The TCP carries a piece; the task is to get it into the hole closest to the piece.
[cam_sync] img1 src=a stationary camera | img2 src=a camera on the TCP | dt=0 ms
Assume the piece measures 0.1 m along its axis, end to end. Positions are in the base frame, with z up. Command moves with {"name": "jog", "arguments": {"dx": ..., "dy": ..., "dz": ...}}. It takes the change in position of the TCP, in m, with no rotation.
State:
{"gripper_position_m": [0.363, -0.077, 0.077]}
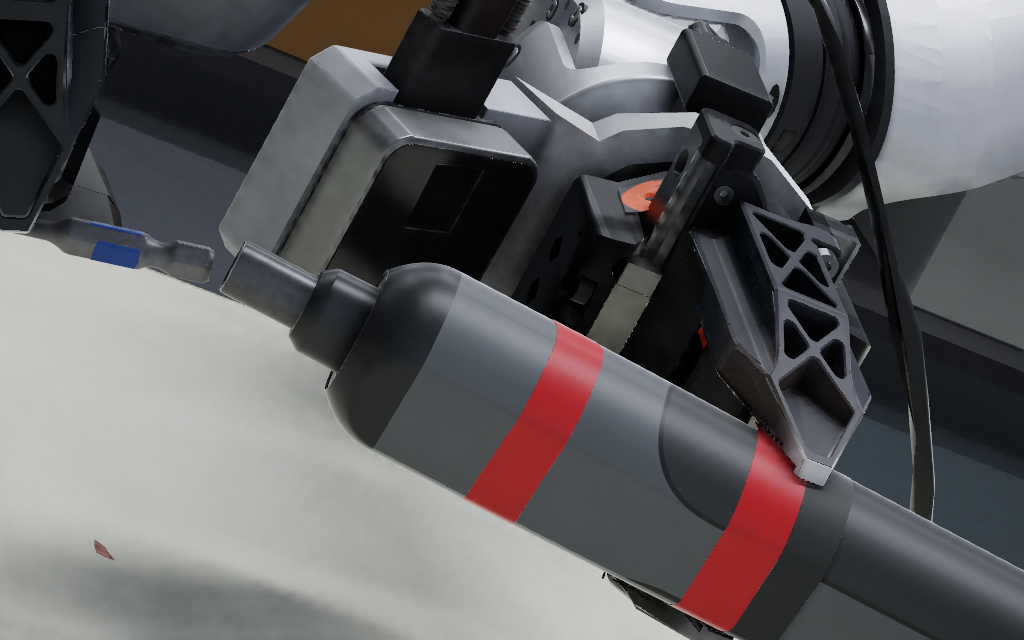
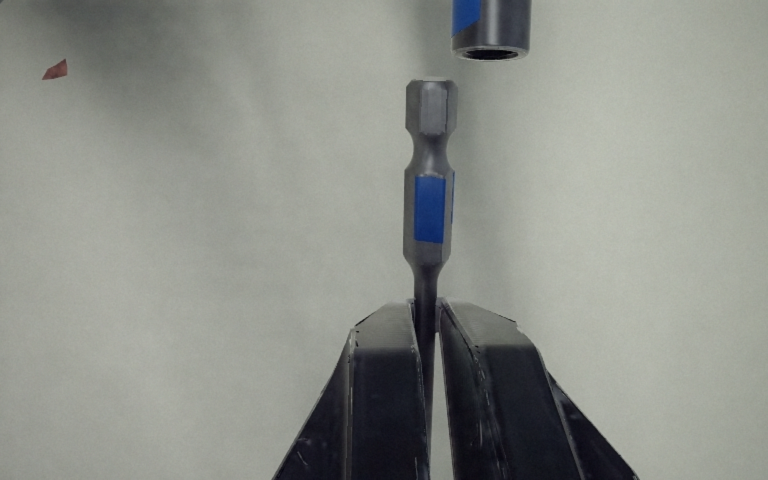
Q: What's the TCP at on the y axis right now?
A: -0.077
